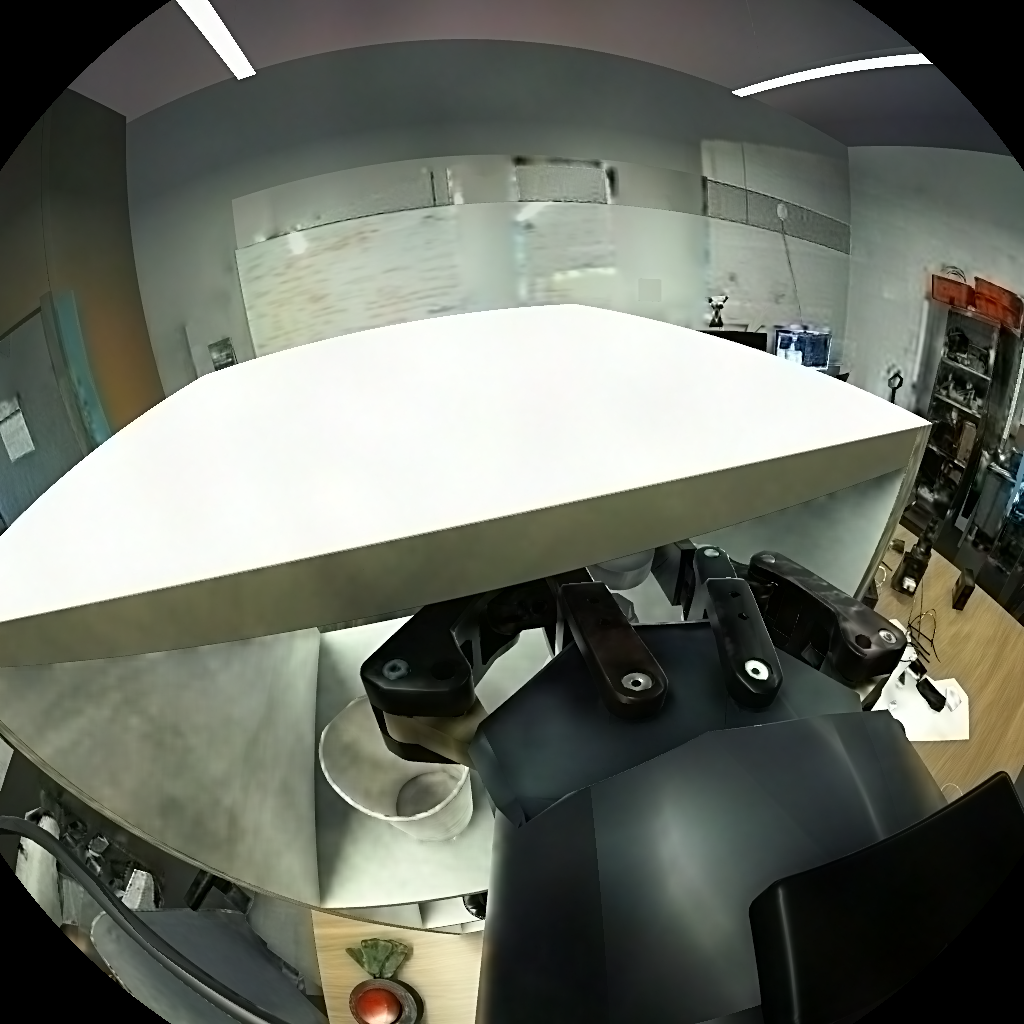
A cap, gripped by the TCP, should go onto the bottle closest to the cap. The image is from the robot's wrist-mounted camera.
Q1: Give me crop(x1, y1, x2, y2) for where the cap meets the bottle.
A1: crop(540, 520, 670, 650)
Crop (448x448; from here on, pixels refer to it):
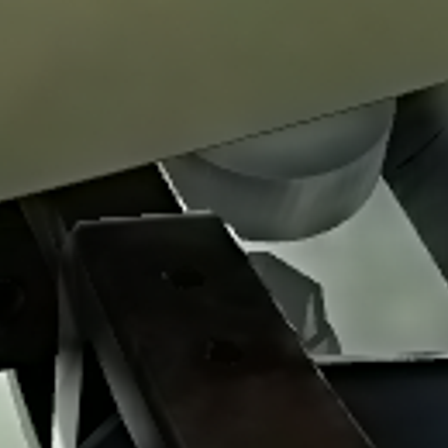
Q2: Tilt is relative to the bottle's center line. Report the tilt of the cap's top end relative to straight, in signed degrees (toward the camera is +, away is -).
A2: +10°
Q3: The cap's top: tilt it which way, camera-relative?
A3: Away from the camera.
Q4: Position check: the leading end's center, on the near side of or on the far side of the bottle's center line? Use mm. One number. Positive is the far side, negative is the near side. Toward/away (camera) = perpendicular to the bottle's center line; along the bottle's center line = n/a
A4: +4.5
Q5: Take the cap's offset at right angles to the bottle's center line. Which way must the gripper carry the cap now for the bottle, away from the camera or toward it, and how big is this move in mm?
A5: Toward the camera, 4.5 mm.
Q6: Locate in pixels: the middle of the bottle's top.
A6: x=239, y=311
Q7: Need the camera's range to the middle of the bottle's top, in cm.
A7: 17.9 cm
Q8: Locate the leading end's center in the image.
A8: x=261, y=146
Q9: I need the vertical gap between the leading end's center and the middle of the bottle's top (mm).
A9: 22.4 mm
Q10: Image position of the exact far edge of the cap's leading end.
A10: x=269, y=58
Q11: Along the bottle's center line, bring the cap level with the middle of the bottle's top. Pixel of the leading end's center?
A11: x=247, y=286
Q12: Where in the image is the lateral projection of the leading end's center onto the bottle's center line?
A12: x=253, y=170
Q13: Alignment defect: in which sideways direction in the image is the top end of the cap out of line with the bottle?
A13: Right
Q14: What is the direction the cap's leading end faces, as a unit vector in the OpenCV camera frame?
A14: [0.07, 0.73, 0.68]
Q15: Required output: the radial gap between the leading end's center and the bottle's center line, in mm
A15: 4.5 mm
